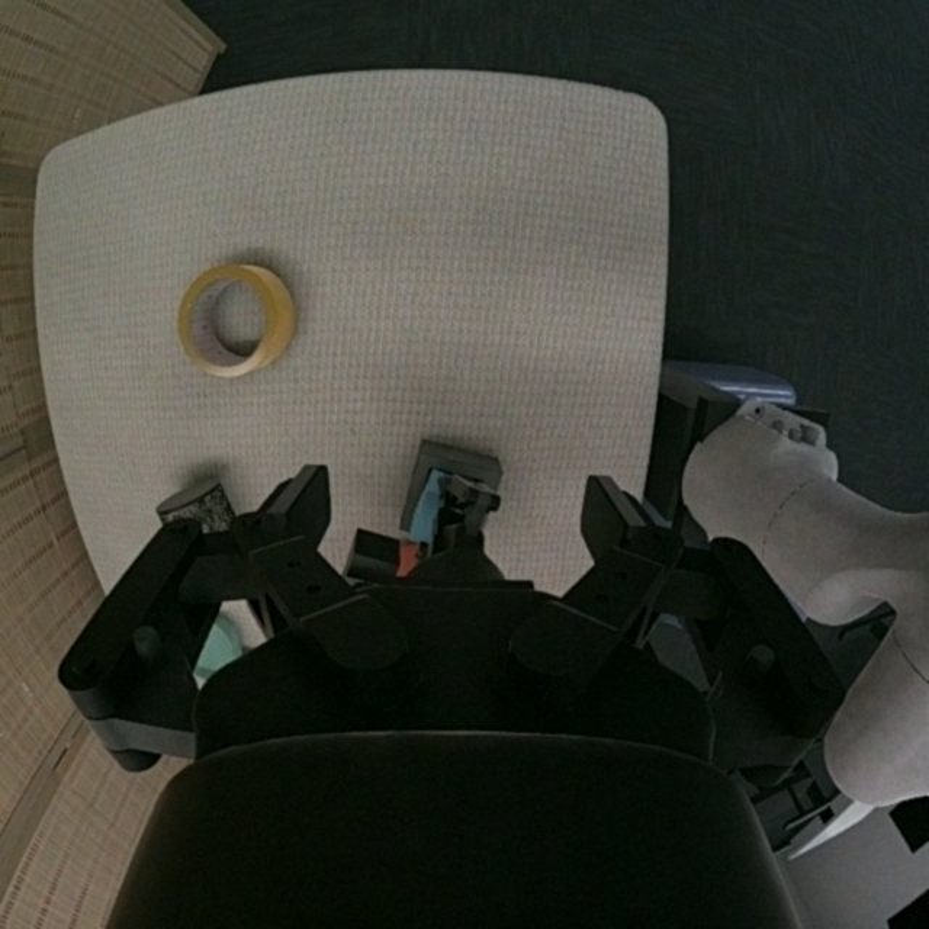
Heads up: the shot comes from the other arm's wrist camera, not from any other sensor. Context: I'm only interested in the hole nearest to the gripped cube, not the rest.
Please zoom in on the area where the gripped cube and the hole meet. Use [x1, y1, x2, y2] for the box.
[380, 420, 530, 570]
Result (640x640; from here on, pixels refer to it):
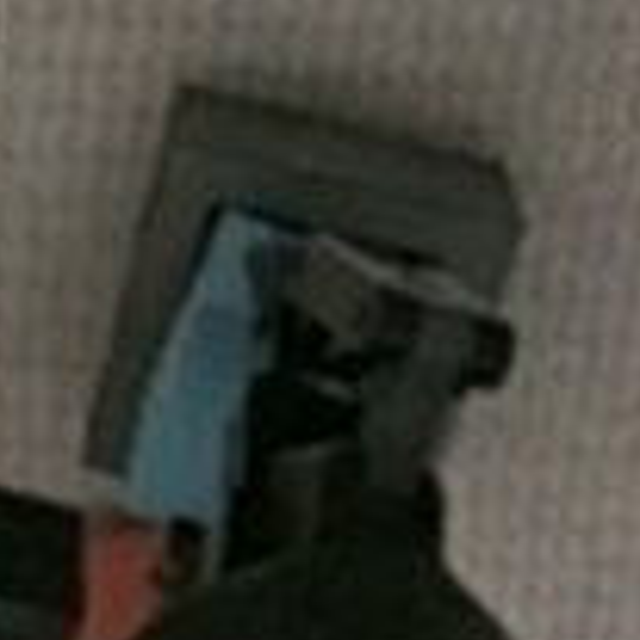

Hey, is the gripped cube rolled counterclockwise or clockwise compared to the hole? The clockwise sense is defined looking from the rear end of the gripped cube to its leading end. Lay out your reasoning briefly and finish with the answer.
Across its leading end, its midline runs from [184, 304] to [395, 384]
Matched to the hole, that would run from [180, 314] to [399, 374]
So it's rolled about 6° clockwise
=> Clockwise

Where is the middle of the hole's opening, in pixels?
[295, 336]

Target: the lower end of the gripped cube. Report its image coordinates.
[290, 345]

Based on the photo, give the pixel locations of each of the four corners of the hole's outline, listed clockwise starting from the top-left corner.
[209, 201], [446, 259], [377, 461], [150, 409]

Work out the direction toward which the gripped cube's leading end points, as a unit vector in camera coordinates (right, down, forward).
[0.03, -0.35, 0.94]

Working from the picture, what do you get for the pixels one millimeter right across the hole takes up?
4.5

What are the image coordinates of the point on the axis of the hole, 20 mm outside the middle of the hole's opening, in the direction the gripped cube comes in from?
[297, 376]

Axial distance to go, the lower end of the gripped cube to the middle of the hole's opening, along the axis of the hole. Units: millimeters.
Hard to tell from this far: probably 0 to 29 mm. A closer look would help.

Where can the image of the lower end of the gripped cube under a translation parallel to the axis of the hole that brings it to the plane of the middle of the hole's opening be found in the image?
[289, 335]

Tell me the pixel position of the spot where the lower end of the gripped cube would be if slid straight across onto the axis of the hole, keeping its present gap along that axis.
[296, 345]
